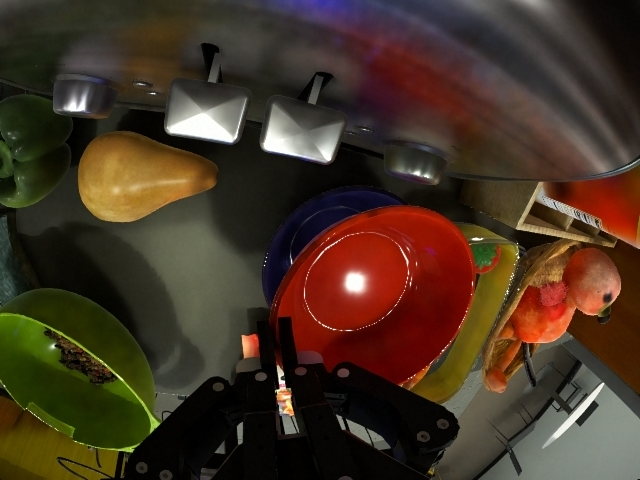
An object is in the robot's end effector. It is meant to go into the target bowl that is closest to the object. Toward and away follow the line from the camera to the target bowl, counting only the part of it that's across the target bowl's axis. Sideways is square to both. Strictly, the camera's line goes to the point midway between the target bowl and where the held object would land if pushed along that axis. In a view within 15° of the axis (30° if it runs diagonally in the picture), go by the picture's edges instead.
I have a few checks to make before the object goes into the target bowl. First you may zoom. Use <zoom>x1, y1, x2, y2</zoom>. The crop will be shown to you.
<zoom>190, 110, 480, 400</zoom>
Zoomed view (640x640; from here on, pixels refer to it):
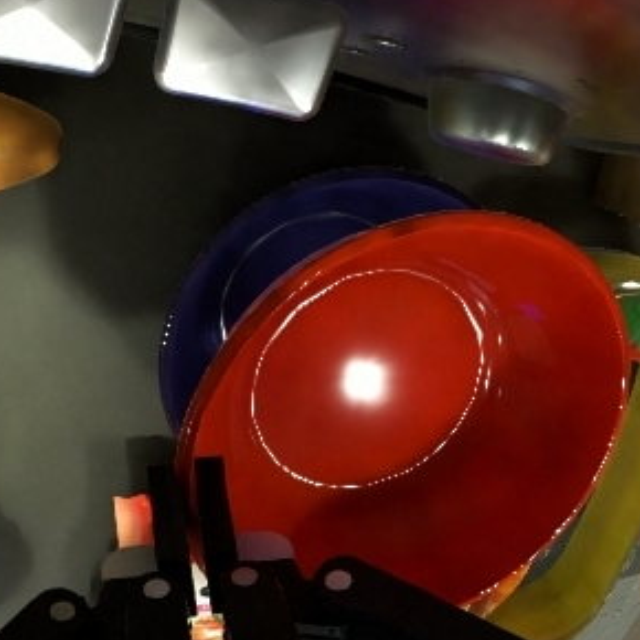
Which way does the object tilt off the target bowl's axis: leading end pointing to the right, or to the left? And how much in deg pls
Left, 2°
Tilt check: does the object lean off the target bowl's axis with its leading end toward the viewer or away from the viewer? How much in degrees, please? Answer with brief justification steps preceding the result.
Leading end at (373, 385)
30 mm back along its center line: (409, 432)
If it were straight, that would be at (407, 436)
The difference has a component of 2.1 px toward the viewer
At about 2.45 px/mm, that's 2.1 / 2.45 = 0.9 mm
Its tail end leans asin(0.9 / 30) = 2° that way, so its leading end points away from the viewer
Answer: Away, 2°
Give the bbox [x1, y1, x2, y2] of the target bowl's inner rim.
[168, 178, 521, 508]
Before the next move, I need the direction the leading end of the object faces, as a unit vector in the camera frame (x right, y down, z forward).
[-0.25, -0.33, 0.91]
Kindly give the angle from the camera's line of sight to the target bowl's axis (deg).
35°
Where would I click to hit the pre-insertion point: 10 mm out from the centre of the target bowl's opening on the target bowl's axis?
(368, 378)
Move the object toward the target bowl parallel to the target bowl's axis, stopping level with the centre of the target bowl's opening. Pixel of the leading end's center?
(358, 363)
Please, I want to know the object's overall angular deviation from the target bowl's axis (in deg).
3°
